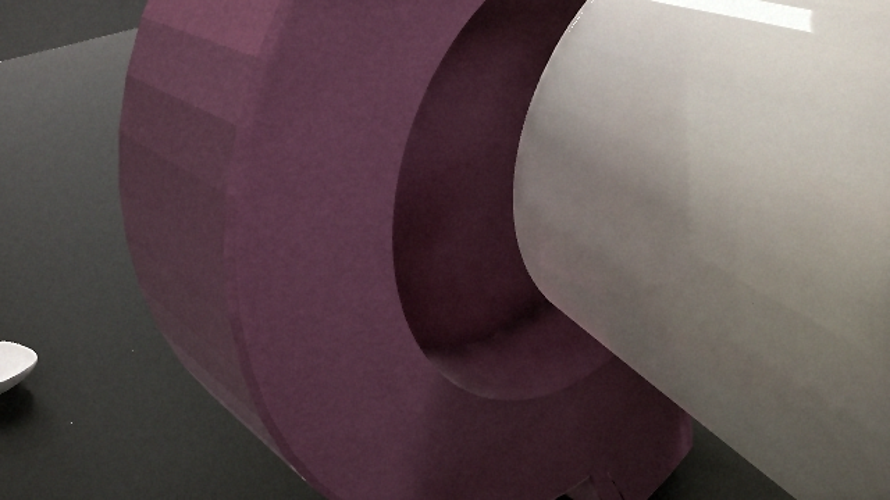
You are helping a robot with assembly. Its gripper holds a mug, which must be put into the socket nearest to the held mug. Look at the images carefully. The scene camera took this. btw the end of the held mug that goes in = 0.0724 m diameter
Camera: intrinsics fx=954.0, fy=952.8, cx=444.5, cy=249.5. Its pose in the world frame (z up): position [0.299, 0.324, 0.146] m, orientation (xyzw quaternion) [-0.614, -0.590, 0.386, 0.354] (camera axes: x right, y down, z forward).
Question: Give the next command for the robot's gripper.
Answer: Tilt the mug's rear end 6 degrees up in the image, pivoting on its leading end. Move the mug 12.2 mm down in the image and 11.6 mm closer to the camera. Then guide it straight in.
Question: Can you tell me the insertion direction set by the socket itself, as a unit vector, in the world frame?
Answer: [-0.78, -0.63, 0.00]
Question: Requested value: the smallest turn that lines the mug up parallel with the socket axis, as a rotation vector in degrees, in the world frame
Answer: [3, -4, 2]
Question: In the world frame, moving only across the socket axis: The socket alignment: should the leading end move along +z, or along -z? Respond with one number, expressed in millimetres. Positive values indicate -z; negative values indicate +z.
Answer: 5.4
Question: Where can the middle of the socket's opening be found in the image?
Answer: (582, 184)
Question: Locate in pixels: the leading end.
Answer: (661, 132)
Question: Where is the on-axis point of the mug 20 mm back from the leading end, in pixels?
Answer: (760, 174)
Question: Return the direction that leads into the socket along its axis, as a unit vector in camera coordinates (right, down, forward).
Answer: [-0.63, -0.32, 0.70]
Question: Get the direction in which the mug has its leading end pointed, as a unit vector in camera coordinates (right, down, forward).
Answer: [-0.61, -0.41, 0.68]
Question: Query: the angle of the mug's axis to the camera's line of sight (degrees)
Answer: 55
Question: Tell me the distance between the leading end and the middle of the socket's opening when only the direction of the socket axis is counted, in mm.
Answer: 3.2
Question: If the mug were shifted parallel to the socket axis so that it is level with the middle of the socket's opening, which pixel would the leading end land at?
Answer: (646, 128)
